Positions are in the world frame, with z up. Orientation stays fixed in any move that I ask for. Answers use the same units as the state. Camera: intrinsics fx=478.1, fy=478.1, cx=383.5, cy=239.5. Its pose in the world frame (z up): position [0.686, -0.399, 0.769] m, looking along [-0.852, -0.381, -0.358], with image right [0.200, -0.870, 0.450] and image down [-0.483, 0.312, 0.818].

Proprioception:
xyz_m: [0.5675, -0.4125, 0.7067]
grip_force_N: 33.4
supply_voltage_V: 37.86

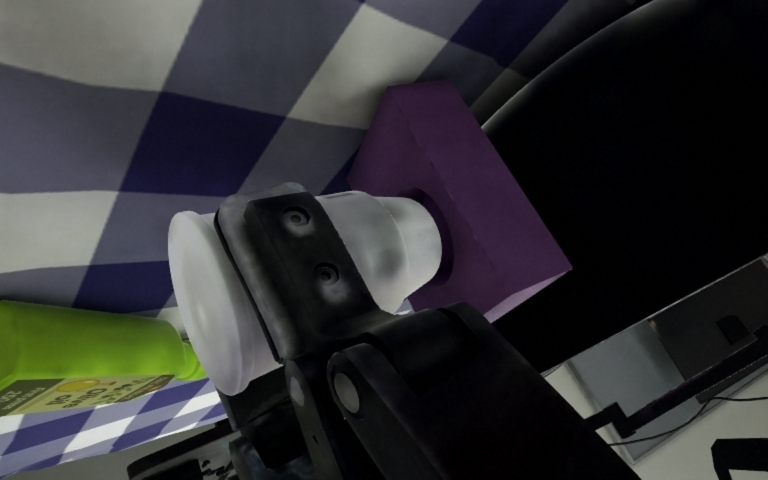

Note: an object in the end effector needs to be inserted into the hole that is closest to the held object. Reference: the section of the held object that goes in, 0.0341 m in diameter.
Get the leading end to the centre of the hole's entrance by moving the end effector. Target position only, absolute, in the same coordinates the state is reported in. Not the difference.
[0.5570, -0.4200, 0.7030]
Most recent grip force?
33.4 N
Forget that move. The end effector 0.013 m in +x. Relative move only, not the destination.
[0.0130, 0.0000, 0.0000]
